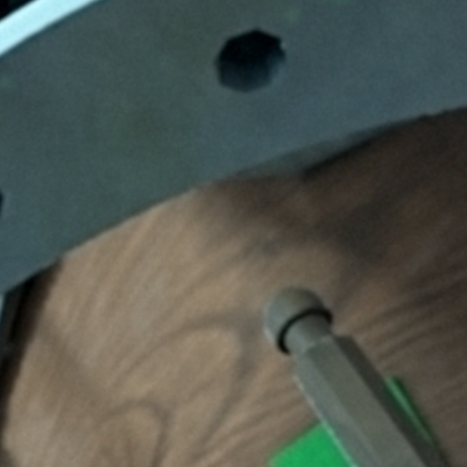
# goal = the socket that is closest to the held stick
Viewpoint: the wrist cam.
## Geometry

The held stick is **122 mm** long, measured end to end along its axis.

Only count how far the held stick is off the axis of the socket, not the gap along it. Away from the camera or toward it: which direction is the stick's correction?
Toward the camera.

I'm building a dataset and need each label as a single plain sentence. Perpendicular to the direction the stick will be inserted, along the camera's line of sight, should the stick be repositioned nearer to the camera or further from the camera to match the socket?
It should be repositioned nearer to the camera.

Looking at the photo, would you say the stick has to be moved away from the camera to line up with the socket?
No

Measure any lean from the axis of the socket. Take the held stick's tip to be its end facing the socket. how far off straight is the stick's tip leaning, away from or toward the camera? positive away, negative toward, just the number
-1.8°

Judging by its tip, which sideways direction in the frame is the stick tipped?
Left

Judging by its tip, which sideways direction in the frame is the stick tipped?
Left

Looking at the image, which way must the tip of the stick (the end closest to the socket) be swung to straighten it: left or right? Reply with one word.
right

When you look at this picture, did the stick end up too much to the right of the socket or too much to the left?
left

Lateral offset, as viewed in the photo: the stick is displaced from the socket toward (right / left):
Left

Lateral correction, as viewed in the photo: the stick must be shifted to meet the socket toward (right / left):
Right
